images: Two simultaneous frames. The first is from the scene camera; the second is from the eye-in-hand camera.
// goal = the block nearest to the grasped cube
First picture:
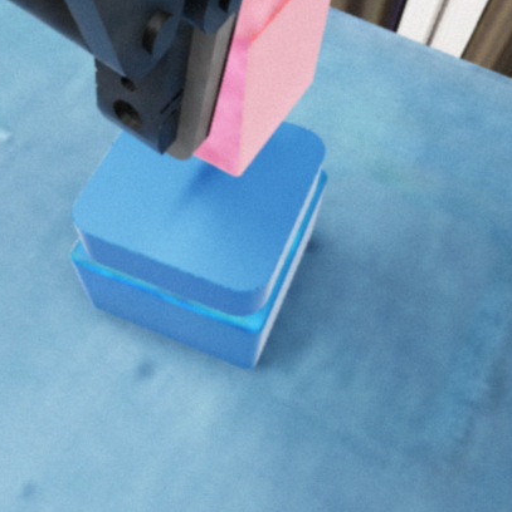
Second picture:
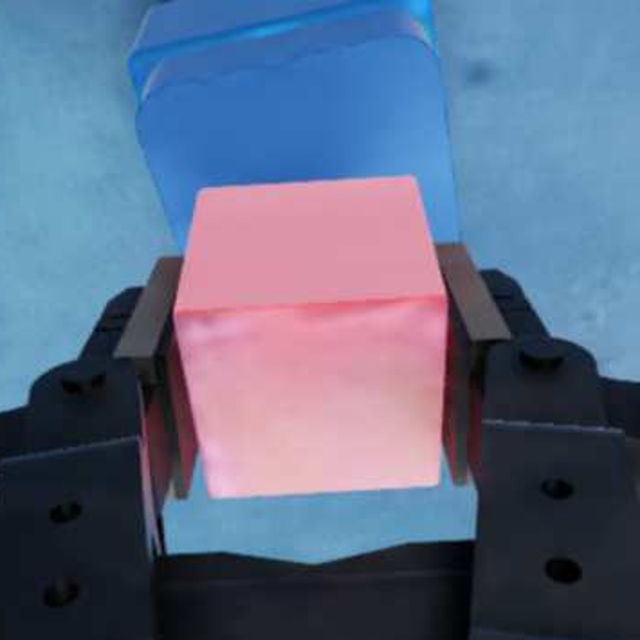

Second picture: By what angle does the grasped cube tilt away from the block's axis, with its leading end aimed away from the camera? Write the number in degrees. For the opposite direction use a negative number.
0
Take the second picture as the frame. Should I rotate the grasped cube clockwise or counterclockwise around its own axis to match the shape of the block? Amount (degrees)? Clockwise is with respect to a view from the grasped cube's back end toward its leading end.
9° counterclockwise
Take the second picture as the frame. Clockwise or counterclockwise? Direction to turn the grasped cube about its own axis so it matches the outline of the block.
counterclockwise
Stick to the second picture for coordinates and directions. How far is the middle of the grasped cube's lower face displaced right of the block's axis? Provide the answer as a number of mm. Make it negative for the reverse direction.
-0.7
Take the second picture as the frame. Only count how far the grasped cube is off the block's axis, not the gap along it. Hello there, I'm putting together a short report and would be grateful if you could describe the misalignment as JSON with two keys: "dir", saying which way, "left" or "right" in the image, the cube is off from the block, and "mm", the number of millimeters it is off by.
{"dir": "left", "mm": 0.7}
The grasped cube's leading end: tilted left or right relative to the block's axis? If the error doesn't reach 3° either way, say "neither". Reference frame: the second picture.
neither
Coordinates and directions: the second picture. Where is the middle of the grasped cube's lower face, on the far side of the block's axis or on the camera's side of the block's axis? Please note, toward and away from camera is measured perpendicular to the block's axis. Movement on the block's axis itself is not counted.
camera's side
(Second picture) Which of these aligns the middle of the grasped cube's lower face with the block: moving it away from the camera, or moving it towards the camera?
away
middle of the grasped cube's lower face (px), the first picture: [213, 97]
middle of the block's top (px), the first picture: [202, 177]
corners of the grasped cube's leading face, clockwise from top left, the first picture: [191, 28], [313, 82], [238, 180], [108, 114]
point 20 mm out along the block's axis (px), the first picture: [200, 129]
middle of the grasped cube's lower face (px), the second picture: [313, 272]
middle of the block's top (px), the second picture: [310, 201]
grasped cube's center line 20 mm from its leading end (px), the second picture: [315, 341]
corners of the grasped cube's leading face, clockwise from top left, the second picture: [197, 186], [415, 173], [413, 346], [224, 357]
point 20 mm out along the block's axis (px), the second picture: [315, 251]
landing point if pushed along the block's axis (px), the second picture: [306, 187]
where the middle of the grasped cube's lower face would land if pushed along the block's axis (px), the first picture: [213, 180]
